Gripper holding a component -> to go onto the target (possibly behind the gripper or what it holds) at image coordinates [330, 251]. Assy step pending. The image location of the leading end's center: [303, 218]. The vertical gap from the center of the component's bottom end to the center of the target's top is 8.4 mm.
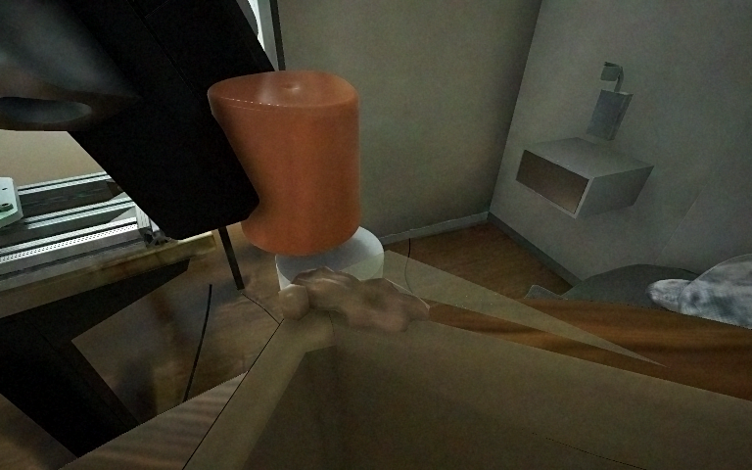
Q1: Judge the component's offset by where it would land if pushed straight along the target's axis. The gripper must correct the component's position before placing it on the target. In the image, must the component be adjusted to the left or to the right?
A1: To the right

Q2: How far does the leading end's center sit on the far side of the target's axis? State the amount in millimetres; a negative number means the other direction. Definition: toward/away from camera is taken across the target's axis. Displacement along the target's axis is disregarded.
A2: 3.3

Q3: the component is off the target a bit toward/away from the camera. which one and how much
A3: away, 3.3 mm

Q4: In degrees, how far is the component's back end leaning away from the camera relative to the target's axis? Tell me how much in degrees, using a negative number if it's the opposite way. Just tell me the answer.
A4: -1
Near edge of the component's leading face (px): [303, 256]
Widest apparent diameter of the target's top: 109 px
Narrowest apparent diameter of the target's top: 70 px
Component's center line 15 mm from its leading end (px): [297, 160]
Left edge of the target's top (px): [274, 255]
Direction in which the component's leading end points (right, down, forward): [-0.06, 0.79, 0.62]
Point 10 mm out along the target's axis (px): [329, 218]
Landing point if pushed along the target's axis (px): [305, 245]
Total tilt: 1°
